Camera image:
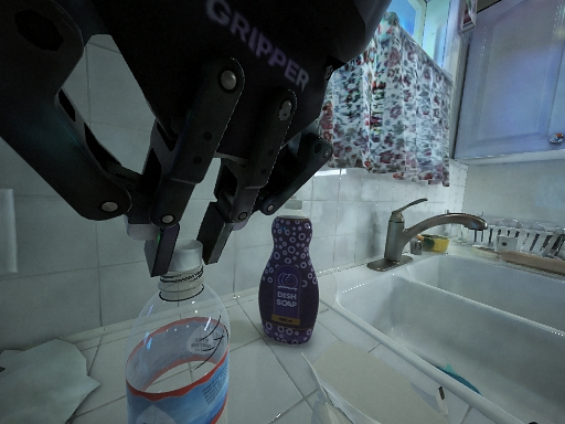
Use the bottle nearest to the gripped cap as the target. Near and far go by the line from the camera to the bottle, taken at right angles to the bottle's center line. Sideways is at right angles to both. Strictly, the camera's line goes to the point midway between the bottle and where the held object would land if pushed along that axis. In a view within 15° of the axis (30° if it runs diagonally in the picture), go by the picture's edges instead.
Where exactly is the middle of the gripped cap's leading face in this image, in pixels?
[179, 263]
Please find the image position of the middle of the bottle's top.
[182, 265]
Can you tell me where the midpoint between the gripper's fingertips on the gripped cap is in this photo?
[181, 258]
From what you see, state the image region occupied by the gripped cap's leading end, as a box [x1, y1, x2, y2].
[155, 255, 201, 272]
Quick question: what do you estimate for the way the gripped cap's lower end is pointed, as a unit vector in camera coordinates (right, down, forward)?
[-0.13, 0.98, 0.11]
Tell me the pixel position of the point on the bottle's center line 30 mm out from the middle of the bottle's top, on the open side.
[181, 220]
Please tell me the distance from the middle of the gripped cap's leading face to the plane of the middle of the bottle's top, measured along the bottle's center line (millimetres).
3.0
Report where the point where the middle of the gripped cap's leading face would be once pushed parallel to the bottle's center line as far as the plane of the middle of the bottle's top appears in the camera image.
[180, 267]
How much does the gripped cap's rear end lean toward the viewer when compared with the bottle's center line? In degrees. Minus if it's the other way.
3
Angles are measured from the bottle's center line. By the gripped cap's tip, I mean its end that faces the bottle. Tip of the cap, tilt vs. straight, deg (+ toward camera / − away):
-3°
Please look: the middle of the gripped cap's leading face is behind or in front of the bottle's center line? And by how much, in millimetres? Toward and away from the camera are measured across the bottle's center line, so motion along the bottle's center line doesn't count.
3.5 mm in front
